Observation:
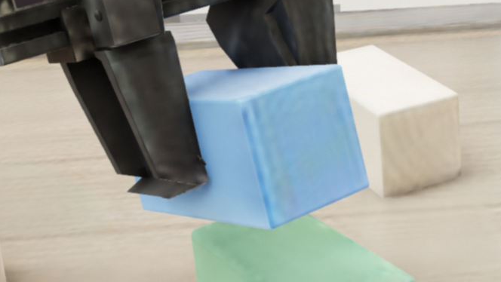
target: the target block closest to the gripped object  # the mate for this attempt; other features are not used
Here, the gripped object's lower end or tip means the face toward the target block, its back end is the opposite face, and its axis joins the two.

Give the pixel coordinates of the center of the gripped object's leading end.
[250, 199]

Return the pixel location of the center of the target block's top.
[296, 251]

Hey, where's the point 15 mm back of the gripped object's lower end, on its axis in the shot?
[235, 138]

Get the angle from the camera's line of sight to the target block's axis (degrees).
61 degrees

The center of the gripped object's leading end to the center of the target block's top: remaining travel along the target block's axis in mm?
16 mm

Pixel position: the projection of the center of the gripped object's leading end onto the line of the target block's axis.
[291, 191]

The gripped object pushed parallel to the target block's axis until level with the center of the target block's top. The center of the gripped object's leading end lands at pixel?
[256, 260]

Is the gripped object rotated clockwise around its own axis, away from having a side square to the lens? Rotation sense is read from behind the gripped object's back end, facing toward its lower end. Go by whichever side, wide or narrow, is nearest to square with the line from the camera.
no

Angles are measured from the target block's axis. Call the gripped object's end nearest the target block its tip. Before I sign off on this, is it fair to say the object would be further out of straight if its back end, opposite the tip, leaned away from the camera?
Yes

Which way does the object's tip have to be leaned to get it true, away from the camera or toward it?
Away

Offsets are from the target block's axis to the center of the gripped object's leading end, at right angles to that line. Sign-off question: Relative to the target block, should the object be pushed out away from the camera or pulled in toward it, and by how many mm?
Out away from the camera, 2 mm

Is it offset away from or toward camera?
Toward

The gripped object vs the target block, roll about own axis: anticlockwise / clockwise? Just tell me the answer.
anticlockwise

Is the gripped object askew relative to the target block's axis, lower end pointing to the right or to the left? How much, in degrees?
right, 8 degrees

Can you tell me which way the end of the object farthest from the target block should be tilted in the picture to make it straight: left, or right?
Right

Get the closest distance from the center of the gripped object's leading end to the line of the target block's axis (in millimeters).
10 mm
